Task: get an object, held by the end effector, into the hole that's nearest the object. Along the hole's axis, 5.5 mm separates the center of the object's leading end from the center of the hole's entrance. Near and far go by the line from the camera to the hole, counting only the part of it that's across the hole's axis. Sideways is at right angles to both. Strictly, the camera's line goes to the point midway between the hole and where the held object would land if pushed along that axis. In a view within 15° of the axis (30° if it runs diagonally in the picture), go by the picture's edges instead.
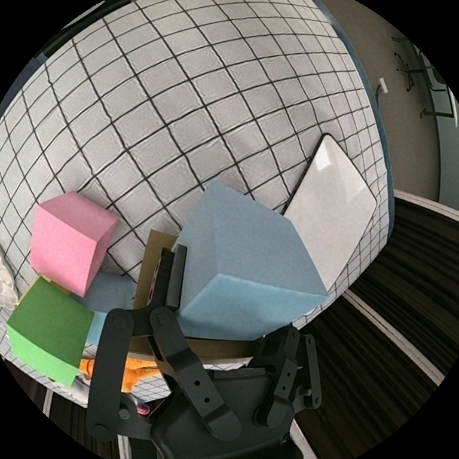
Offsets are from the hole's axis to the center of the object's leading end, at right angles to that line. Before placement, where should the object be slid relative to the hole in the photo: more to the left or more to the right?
It should be slid more to the left.
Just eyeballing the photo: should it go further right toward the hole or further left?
It should go further left.
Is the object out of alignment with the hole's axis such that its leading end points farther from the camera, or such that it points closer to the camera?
closer
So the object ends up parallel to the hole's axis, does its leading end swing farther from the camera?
yes
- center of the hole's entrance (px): (203, 294)
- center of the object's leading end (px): (209, 296)
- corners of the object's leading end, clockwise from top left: (171, 248), (240, 270), (253, 341), (160, 332)
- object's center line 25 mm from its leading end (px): (226, 279)
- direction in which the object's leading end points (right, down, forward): [-0.52, 0.68, 0.51]
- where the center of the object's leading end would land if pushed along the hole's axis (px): (207, 298)
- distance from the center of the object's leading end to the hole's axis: 4.7 mm
